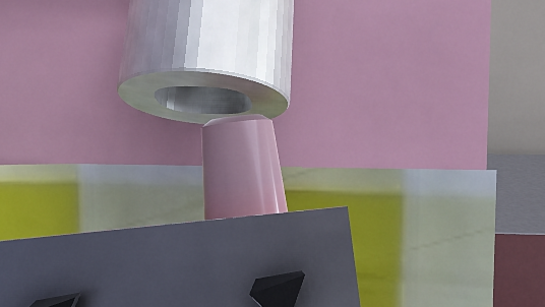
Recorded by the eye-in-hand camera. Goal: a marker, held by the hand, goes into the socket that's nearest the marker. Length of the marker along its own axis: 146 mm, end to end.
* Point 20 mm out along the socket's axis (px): (195, 188)
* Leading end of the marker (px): (236, 118)
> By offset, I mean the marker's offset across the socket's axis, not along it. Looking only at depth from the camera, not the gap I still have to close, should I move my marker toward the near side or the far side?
Toward the far side.
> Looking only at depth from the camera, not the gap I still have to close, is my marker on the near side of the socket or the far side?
It's on the near side.
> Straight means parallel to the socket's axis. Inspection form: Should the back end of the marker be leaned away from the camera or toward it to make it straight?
The back end should be leaned 9° toward the camera.
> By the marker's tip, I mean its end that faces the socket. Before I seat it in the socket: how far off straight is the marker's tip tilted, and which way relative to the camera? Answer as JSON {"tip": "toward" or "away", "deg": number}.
{"tip": "toward", "deg": 9}
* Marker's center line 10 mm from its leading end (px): (240, 163)
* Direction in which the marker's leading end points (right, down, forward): [-0.11, -0.96, 0.24]
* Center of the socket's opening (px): (203, 100)
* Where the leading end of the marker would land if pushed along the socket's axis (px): (237, 99)
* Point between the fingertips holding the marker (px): (254, 281)
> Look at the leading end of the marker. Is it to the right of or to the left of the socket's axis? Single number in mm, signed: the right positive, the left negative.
7.8
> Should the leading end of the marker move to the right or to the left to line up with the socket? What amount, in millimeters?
Left, 7.8 mm
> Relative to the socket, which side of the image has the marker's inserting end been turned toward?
Left
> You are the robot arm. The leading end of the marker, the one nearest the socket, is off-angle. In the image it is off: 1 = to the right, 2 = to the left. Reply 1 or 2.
2
